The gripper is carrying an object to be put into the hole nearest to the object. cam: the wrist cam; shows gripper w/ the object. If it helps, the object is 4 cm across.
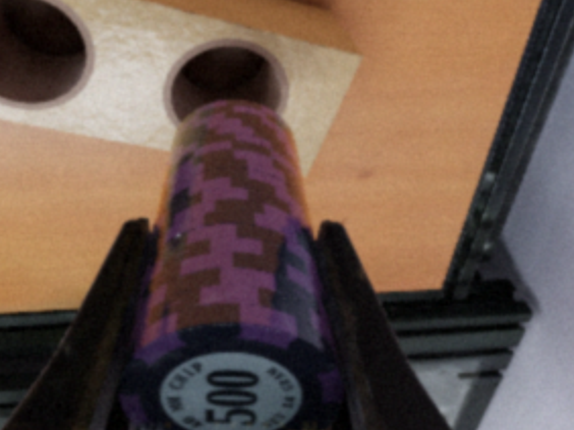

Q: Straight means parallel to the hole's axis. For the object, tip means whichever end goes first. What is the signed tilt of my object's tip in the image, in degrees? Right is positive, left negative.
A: 5.3°
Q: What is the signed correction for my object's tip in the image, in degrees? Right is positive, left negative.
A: -5.3°
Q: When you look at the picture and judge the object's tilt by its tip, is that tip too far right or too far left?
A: The tip is too far right.
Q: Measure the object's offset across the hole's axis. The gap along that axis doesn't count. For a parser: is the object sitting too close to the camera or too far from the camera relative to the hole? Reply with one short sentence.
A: It is too close to the camera.
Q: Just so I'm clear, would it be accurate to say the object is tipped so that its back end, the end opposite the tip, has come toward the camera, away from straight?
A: Yes
